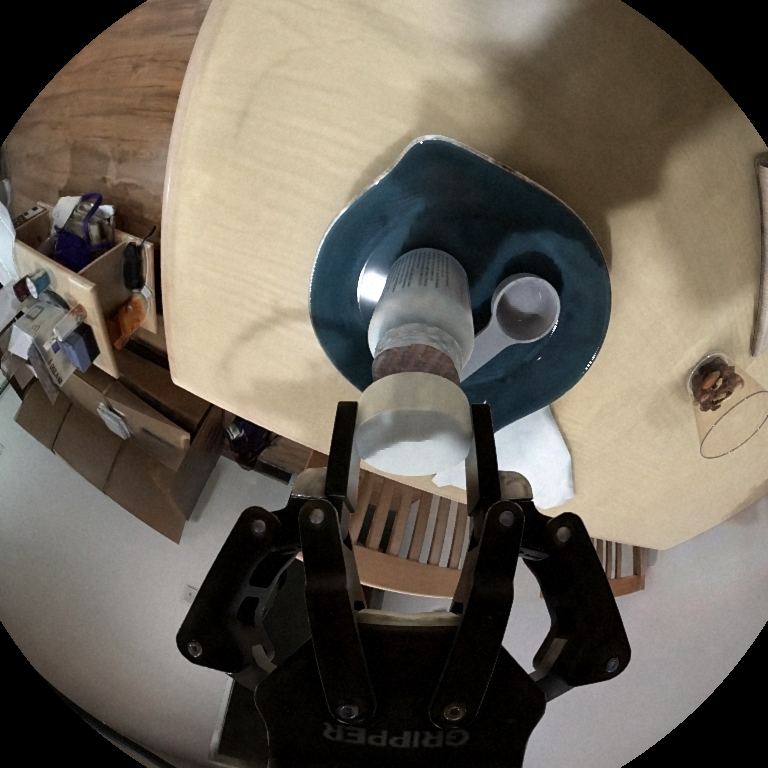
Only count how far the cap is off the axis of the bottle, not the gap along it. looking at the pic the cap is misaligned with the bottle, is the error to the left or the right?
to the right
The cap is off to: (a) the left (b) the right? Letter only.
b
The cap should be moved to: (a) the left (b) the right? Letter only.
a
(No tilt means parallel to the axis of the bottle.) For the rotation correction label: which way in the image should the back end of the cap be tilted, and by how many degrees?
Left, 6°
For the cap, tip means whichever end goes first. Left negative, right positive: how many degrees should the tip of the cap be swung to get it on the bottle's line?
6°
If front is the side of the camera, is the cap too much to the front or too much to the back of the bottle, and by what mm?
Too much to the back, 5.8 mm.
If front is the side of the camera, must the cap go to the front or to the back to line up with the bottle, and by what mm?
To the front, 5.8 mm.
